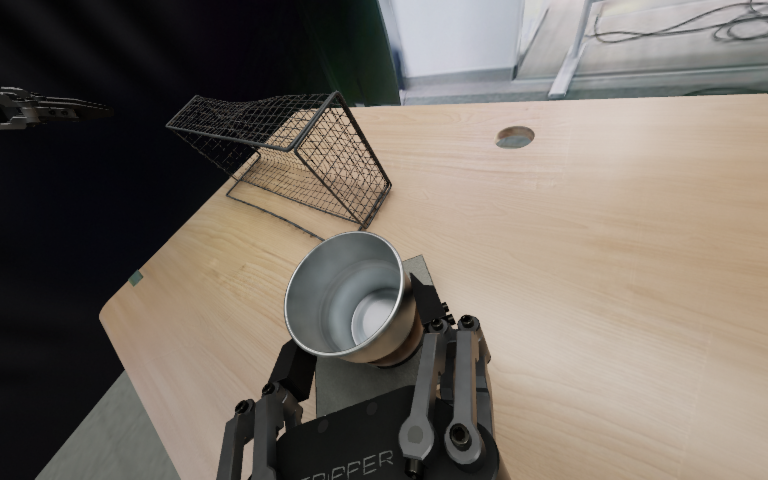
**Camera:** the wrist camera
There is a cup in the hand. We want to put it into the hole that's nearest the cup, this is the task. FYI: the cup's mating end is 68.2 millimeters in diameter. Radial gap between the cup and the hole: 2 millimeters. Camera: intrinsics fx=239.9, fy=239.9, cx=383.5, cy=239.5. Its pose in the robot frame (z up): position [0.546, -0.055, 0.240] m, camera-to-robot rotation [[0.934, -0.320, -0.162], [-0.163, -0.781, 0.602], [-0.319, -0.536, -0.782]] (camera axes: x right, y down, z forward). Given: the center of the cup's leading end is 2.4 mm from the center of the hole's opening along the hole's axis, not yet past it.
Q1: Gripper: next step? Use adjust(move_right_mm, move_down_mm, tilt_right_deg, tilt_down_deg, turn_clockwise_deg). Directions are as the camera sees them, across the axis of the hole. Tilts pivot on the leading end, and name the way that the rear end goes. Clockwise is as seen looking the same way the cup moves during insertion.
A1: adjust(0.2, -0.6, 0, 0, 0)
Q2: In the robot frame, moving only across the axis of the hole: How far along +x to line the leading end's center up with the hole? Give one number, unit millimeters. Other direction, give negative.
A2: 0.3
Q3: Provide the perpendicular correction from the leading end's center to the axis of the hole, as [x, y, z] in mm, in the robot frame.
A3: [0.3, 0.5, 0.0]
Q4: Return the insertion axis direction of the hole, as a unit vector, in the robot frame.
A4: [0.00, 0.00, -1.00]
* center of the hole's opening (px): (385, 322)
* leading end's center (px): (384, 321)
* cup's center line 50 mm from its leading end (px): (362, 303)
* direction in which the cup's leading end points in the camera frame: [0.32, 0.53, 0.79]
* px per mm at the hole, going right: 1.1
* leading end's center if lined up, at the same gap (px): (385, 321)
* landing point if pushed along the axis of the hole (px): (385, 322)
